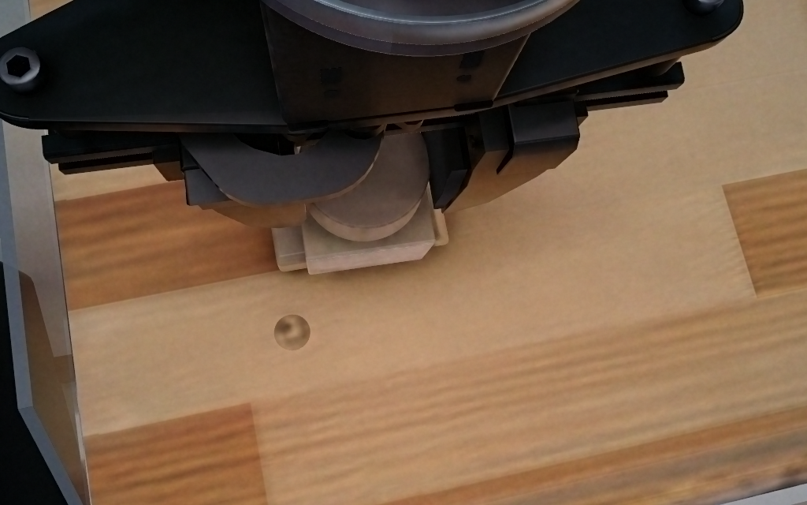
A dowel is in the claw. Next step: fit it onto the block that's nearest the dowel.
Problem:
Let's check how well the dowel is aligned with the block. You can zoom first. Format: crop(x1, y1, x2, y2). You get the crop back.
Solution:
crop(220, 40, 510, 330)
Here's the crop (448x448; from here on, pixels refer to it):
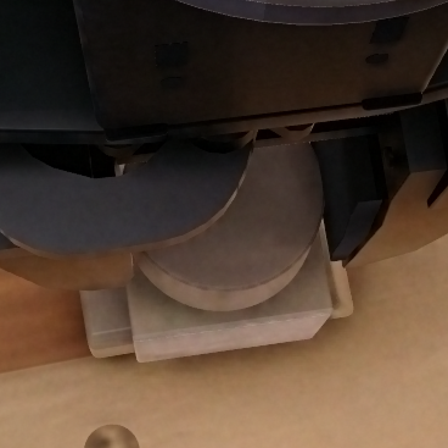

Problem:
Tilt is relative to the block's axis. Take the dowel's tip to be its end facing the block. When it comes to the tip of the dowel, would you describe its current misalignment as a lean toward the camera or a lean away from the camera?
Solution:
Away

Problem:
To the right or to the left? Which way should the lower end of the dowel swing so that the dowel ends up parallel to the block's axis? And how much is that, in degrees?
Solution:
1° right

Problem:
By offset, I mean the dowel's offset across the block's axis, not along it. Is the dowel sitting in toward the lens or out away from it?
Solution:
out
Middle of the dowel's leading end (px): (220, 219)
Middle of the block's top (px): (219, 229)
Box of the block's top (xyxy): [105, 122, 335, 342]
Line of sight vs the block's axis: 18°
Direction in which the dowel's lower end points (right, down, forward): [-0.09, 0.17, 0.98]
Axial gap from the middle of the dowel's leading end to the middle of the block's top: 3 mm
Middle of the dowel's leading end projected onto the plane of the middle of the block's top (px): (219, 225)
